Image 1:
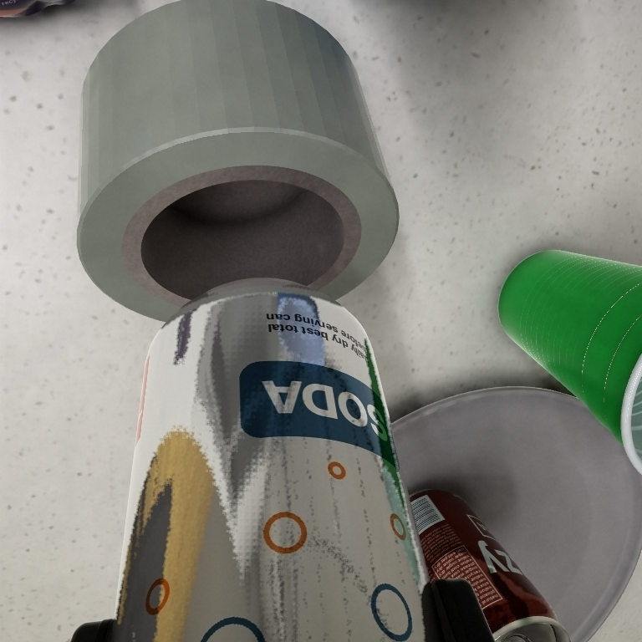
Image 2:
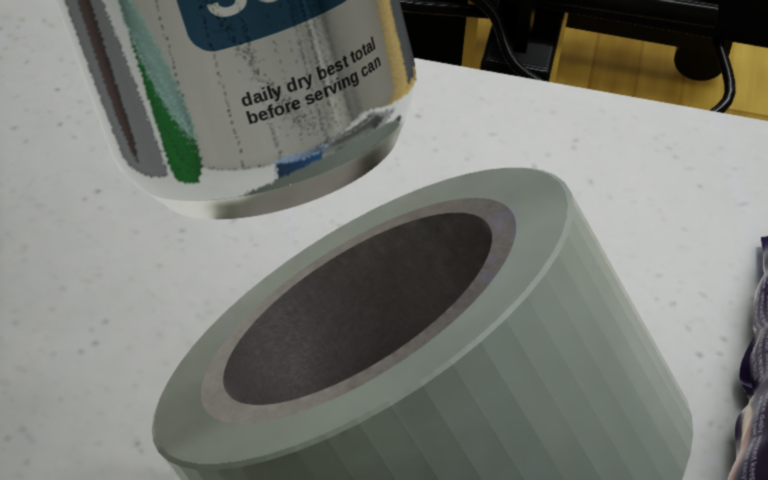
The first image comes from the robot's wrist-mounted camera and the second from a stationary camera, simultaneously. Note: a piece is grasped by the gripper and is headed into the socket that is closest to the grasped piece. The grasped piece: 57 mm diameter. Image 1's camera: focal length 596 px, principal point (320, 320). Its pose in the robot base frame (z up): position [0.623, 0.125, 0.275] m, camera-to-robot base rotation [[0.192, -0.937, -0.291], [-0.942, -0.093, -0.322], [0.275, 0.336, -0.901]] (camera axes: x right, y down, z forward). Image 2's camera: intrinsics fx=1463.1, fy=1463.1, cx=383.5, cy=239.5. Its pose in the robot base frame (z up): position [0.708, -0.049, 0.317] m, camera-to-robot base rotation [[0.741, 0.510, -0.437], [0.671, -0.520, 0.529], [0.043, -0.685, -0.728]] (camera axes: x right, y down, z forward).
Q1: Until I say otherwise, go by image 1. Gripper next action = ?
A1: Tilt the piece's back end 3 degrees right and 16 degrees away from the camera, pivoting on its leading end. Move the piece 4 mm away from the camera. Then slide it straight in.
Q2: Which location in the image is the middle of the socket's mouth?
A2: (245, 251)
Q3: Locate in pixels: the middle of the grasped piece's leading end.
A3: (260, 342)
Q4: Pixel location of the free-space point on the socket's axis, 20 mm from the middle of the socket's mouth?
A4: (254, 308)
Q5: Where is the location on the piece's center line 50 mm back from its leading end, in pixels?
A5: (271, 517)
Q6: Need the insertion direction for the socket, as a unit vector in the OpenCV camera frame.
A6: [-0.18, -0.86, 0.48]
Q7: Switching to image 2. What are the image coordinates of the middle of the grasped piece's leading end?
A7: (279, 159)
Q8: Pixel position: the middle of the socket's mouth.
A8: (355, 303)
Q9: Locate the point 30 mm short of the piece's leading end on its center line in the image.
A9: (233, 8)
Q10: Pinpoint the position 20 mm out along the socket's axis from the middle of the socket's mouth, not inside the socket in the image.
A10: (301, 220)
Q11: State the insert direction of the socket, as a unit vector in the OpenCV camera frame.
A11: [0.50, 0.80, 0.33]
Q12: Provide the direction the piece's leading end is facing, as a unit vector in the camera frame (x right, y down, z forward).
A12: [0.24, 0.86, 0.45]
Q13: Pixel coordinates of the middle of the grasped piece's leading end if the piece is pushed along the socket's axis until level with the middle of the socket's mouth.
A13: (368, 300)
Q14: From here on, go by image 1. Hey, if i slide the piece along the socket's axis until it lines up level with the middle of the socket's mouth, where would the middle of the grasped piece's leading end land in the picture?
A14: (245, 243)
